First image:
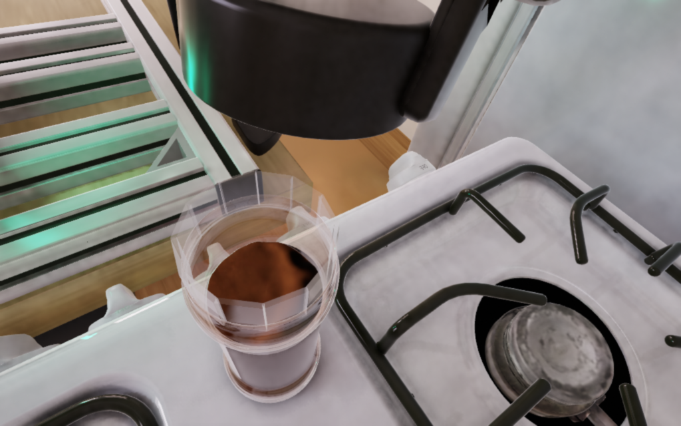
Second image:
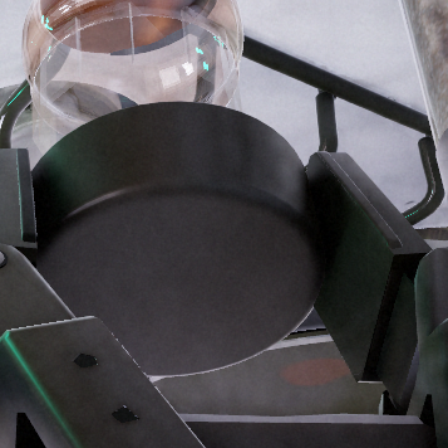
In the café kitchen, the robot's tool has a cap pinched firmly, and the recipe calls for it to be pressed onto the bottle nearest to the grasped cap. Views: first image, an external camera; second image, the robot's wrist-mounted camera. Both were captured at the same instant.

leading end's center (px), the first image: (303,81)
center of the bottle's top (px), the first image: (259,229)
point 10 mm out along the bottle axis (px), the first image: (256,206)
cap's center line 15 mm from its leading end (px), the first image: (313,6)
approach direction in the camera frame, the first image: [-0.12, 0.60, 0.79]
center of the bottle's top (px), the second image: (136,130)
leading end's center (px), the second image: (161,211)
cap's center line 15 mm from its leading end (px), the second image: (168,275)
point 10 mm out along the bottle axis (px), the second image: (138,169)
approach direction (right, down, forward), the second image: [0.03, -0.87, 0.49]
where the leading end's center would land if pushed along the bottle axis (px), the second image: (149,64)
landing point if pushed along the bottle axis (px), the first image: (299,182)
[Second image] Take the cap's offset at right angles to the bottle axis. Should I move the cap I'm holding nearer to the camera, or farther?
I should move it farther.
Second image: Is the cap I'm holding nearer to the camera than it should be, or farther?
It's nearer than it should be.
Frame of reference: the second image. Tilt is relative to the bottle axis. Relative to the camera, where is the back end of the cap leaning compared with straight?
Toward the camera
